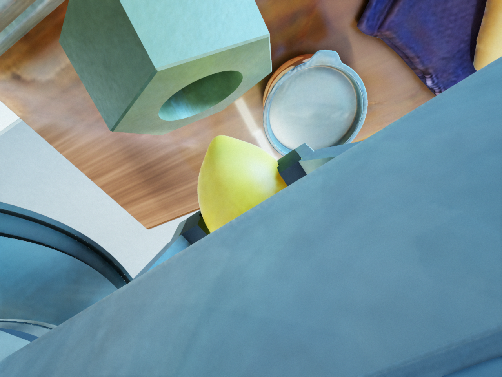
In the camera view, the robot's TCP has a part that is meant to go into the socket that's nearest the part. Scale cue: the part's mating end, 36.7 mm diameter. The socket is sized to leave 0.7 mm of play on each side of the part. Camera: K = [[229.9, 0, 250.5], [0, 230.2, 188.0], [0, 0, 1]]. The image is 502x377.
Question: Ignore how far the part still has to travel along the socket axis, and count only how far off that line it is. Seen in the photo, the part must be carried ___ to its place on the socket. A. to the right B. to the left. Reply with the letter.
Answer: A

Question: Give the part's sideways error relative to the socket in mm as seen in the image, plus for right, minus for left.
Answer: -2.0 mm

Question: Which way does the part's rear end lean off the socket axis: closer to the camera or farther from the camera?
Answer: Closer
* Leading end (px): (216, 136)
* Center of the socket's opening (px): (202, 98)
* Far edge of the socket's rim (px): (207, 109)
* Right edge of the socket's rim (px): (242, 77)
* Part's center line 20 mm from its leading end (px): (237, 178)
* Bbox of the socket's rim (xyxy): [158, 70, 242, 120]
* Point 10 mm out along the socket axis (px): (213, 120)
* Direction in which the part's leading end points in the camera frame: [-0.44, -0.89, -0.08]

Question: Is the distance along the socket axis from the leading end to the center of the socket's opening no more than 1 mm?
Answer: No
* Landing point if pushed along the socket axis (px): (197, 100)
